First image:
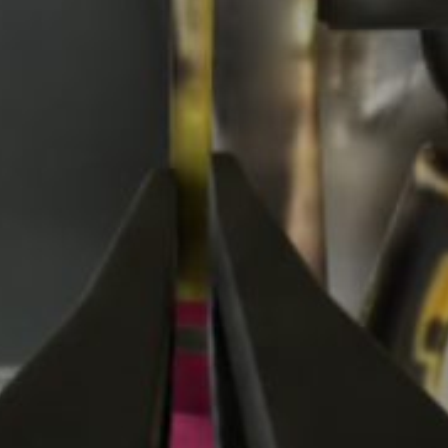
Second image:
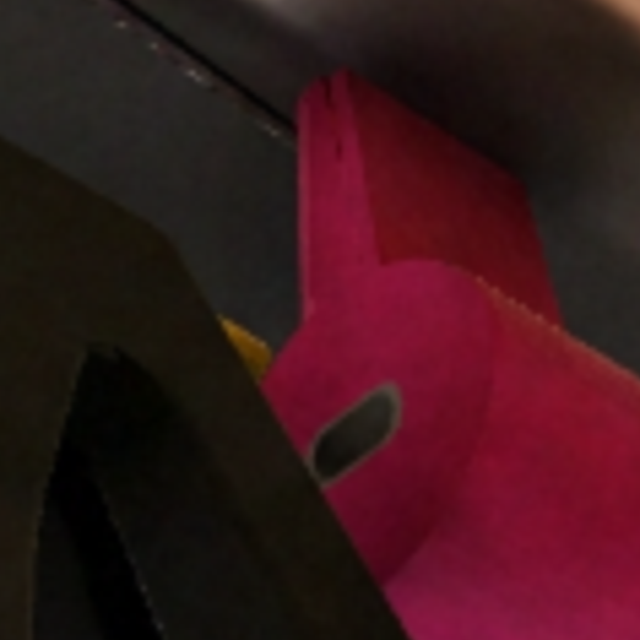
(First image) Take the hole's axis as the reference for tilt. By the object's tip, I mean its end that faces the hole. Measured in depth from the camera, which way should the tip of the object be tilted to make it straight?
Away from the camera

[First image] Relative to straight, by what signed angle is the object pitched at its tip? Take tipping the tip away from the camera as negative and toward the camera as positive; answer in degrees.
+3°
